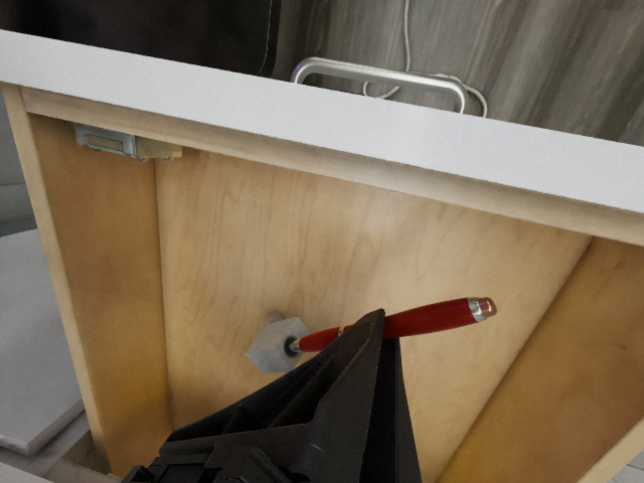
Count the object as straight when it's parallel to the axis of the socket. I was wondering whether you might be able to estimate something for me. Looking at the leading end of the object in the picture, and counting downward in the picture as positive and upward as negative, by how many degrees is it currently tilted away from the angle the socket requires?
+2°

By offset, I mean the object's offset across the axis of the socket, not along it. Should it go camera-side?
No.

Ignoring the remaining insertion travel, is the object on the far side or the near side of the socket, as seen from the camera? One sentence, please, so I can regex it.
It is on the near side.

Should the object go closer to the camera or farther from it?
Farther
